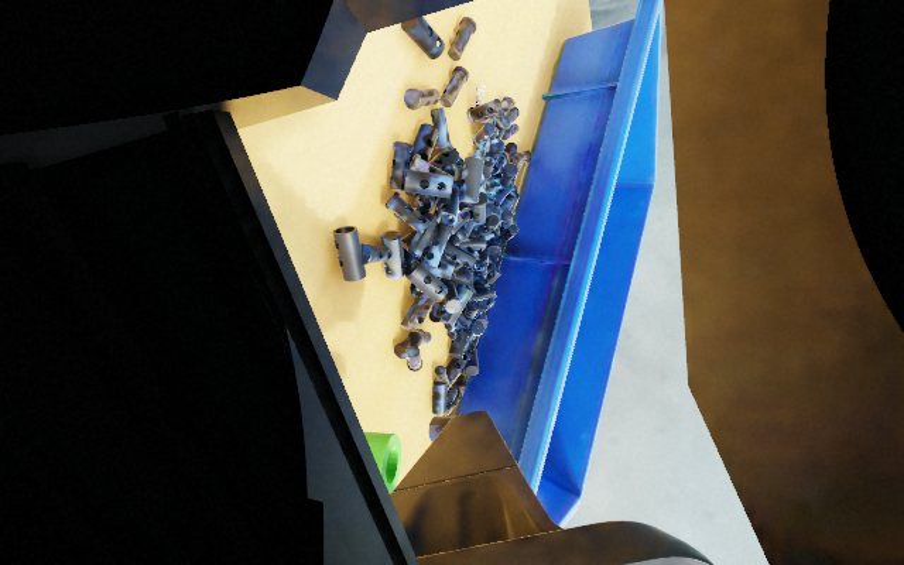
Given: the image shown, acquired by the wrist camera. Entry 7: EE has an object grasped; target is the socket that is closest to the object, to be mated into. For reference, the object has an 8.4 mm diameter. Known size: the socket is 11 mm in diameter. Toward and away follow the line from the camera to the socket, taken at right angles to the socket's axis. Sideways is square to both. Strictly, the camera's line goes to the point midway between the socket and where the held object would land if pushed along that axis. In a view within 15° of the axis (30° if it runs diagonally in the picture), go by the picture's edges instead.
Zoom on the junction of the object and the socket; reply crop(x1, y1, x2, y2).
crop(300, 310, 510, 520)
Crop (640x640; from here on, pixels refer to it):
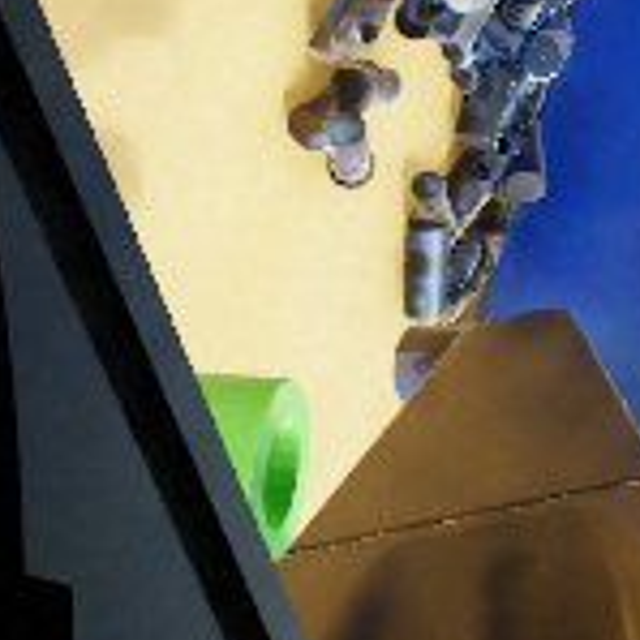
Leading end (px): [410, 365]
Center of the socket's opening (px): [282, 473]
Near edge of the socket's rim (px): [264, 474]
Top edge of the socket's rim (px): [288, 417]
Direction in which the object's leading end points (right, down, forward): [-0.90, 0.10, 0.42]
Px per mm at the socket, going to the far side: 3.0
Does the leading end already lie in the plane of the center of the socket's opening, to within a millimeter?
No
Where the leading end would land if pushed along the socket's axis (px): [283, 357]
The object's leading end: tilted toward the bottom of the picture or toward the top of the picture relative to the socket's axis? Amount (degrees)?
Up, 1°
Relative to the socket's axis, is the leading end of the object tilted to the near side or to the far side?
Far side
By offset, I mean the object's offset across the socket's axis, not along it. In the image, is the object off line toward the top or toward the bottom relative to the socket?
Toward the top
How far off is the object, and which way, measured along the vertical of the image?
11.5 mm toward the top
